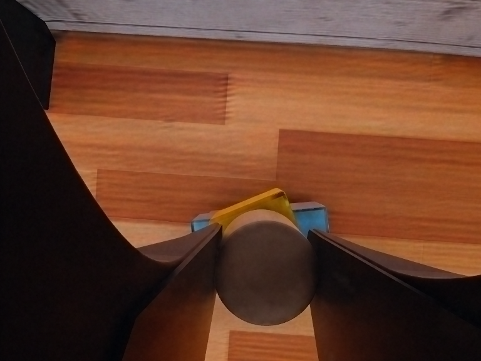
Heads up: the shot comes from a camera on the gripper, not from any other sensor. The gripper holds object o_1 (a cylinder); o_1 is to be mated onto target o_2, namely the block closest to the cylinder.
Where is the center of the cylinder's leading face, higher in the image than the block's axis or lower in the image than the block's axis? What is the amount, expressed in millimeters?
2 mm lower

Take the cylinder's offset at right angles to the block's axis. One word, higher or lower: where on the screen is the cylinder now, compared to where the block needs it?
lower

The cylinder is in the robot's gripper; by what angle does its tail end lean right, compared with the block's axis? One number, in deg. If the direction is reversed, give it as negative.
0

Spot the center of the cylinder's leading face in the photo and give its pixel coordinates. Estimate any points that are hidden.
(261, 250)

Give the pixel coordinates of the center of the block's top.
(261, 243)

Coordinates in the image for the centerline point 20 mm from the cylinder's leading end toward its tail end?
(264, 264)

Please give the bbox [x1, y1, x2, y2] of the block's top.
[207, 189, 315, 296]

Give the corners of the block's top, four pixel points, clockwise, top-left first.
(207, 221), (284, 189), (315, 265), (238, 296)

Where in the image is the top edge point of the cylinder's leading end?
(261, 209)

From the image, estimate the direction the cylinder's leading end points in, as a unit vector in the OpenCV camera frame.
[0.01, -0.03, 1.00]

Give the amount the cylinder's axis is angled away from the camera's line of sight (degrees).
12

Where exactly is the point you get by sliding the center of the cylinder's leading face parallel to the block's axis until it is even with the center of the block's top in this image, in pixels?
(261, 248)

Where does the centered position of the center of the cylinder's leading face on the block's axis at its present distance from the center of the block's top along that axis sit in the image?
(261, 245)

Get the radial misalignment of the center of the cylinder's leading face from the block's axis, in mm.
2
